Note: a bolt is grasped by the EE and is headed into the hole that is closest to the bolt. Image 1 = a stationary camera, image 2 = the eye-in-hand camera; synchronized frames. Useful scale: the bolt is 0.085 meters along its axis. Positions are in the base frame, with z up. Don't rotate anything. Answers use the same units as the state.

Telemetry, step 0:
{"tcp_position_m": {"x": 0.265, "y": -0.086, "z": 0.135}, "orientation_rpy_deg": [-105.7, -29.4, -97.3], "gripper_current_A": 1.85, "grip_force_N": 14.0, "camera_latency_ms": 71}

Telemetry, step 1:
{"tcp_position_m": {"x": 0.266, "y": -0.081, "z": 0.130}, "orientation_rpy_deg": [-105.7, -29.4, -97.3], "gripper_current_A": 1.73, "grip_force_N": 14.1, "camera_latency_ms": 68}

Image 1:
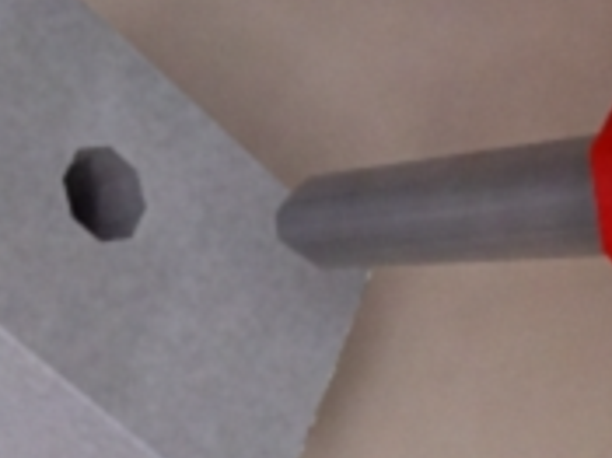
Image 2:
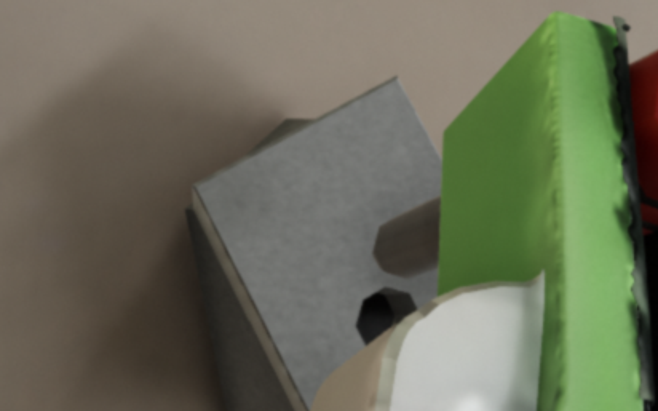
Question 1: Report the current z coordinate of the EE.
0.130
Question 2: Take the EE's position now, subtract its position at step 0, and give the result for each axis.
{"x": 0.001, "y": 0.005, "z": -0.005}
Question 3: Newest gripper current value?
1.73 A
